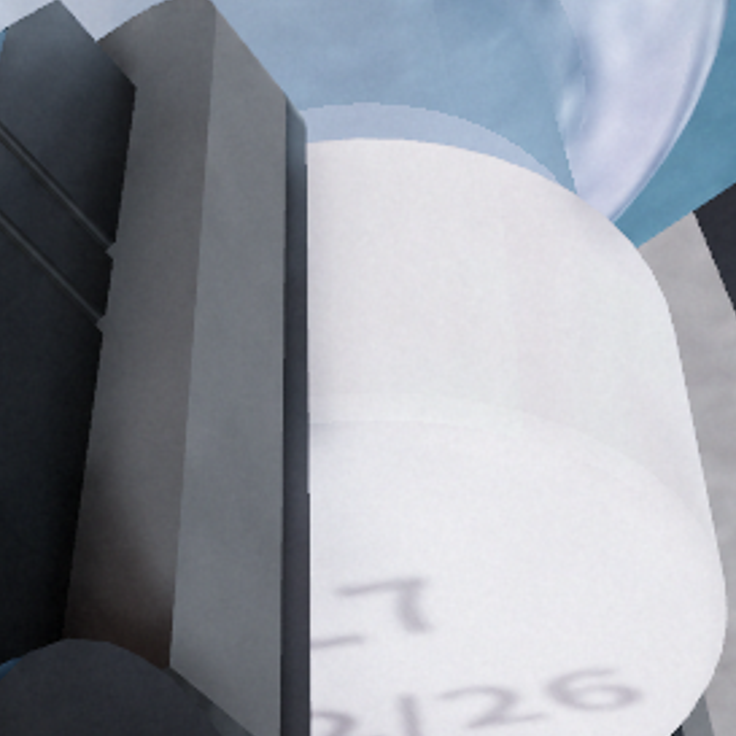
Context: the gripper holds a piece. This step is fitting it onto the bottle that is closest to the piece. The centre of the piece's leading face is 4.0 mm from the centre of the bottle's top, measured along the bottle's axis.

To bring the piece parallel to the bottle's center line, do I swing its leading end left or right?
left
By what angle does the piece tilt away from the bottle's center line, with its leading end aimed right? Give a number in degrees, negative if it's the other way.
3
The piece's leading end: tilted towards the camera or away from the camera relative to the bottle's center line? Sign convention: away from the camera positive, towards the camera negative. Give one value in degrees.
-1
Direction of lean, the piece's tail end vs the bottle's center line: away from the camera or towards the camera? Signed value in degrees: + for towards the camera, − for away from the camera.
-1
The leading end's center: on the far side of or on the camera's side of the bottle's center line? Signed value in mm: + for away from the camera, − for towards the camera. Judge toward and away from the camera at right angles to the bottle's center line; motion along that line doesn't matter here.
2
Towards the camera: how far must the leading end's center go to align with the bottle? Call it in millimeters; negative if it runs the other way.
2
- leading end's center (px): (355, 395)
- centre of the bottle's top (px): (347, 319)
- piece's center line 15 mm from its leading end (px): (367, 629)
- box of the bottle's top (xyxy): [102, 105, 597, 489]
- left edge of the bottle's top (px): (102, 352)
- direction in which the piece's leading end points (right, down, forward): [0.02, -0.71, 0.70]
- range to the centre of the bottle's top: 8.2 cm
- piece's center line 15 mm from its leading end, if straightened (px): (385, 622)
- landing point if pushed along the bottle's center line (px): (349, 344)
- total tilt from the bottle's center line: 4°
